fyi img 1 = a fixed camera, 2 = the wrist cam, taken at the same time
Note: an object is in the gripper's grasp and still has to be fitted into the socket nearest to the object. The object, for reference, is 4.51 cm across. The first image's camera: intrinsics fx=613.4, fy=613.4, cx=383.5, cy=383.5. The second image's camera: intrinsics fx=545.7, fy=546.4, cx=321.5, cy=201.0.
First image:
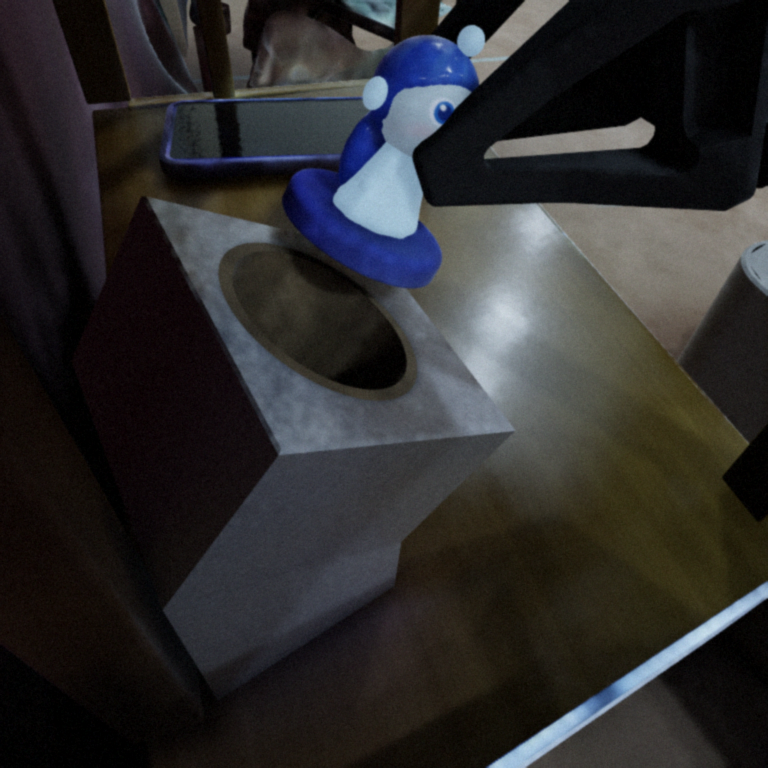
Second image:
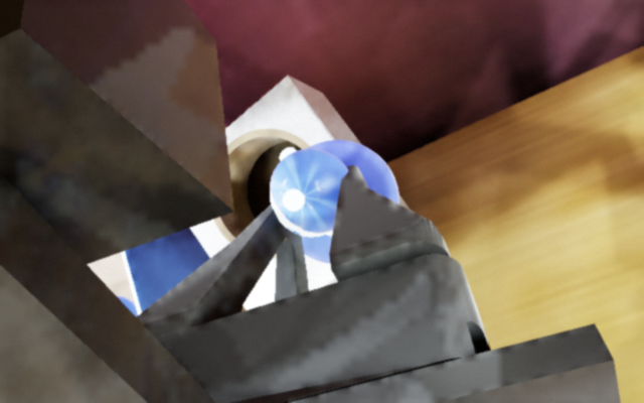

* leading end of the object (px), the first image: (359, 237)
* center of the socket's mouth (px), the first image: (325, 316)
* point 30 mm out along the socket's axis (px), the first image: (397, 211)
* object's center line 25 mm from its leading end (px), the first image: (406, 152)
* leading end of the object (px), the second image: (338, 202)
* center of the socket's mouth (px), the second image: (267, 194)
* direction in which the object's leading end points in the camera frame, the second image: [0.26, 0.03, 0.97]
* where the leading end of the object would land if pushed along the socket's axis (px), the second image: (344, 200)
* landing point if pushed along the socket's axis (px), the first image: (342, 263)
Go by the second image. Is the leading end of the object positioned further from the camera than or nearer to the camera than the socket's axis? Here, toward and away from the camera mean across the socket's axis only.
nearer
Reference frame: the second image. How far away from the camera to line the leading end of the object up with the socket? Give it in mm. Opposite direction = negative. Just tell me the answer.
30.9
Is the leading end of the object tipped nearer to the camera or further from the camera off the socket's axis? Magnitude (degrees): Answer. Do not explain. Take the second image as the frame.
1° further
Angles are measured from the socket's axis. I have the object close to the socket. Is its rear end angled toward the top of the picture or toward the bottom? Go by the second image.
Top
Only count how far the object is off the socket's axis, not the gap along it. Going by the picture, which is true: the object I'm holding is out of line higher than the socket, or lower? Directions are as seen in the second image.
lower
